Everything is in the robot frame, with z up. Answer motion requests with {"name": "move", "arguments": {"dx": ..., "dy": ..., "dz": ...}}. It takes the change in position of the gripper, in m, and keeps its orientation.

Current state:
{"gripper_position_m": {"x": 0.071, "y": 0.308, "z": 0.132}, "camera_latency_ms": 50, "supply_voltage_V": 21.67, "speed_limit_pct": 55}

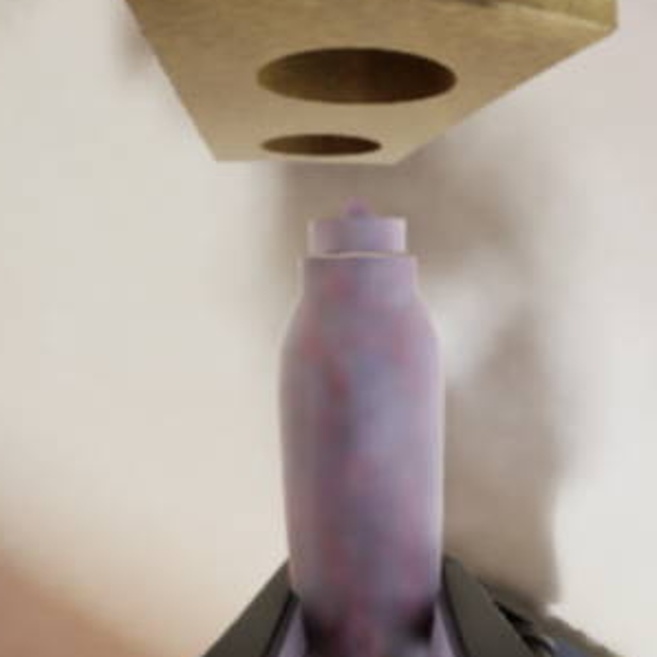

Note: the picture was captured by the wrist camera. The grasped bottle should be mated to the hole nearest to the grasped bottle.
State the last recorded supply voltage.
21.67 V
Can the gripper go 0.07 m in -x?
{"name": "move", "arguments": {"dx": -0.070, "dy": 0.000, "dz": 0.000}}
